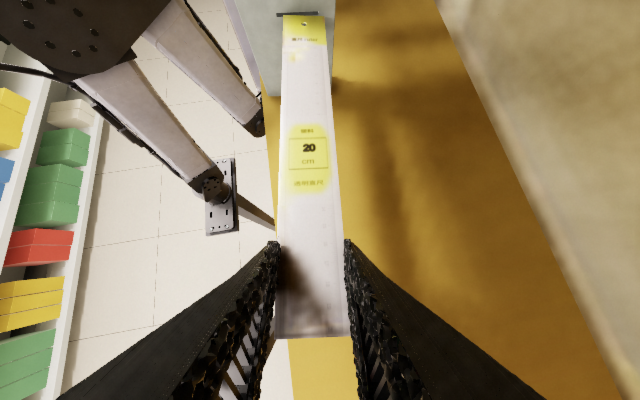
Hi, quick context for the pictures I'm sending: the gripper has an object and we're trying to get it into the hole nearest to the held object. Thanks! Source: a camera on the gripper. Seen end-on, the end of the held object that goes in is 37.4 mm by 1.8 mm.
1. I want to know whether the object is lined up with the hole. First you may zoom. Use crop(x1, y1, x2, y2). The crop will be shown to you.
crop(240, 0, 400, 160)
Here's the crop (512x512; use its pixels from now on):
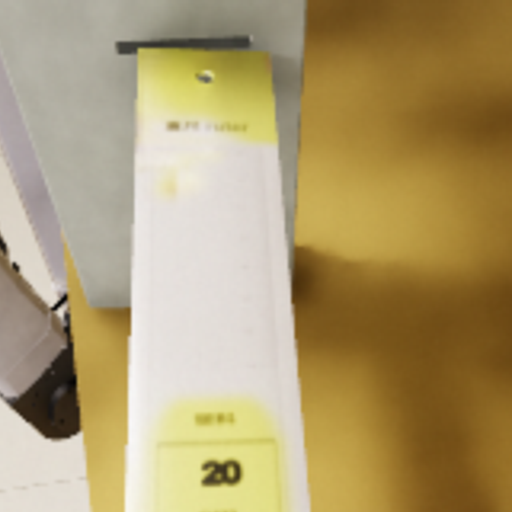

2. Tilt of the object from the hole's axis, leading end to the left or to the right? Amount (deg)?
0°

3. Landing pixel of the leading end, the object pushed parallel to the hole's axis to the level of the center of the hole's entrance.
(204, 45)

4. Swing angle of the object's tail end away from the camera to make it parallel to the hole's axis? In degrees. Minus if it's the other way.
+4

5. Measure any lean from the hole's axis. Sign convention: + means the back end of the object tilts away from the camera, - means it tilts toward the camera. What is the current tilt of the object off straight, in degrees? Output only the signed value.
-4

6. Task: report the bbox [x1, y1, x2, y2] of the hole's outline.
[115, 36, 250, 54]

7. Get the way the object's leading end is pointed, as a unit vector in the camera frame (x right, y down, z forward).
[-0.05, -0.94, 0.33]

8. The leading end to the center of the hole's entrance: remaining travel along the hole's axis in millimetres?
2.7 mm

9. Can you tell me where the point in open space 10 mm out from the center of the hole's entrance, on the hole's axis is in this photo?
(183, 69)

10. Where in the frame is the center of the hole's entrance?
(183, 44)

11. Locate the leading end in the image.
(204, 52)

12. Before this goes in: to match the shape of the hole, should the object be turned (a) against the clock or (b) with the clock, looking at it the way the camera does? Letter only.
a

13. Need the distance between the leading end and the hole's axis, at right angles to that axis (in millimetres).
5.9
